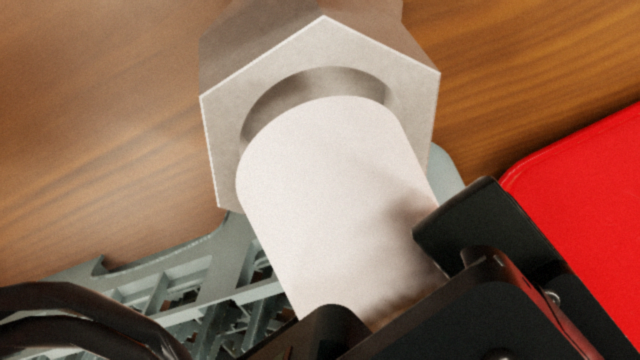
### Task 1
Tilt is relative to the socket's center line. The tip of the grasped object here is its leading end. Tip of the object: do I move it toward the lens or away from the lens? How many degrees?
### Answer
Away from the lens, 8.0°

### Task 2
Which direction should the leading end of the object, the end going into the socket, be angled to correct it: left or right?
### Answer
right

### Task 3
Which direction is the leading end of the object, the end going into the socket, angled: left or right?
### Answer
left

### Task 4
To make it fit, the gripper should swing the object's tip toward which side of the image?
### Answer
Right

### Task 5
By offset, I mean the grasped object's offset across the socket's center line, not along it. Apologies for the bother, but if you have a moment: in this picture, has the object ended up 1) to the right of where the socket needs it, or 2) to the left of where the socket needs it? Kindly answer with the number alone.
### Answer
2

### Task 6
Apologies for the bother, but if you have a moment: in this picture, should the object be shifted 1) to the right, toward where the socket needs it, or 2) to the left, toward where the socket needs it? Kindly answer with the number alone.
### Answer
1

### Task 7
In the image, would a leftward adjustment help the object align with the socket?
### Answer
No

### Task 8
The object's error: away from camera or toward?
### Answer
Toward the camera.

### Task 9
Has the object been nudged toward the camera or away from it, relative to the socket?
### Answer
Toward it

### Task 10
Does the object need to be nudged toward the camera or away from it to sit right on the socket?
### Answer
Away from it
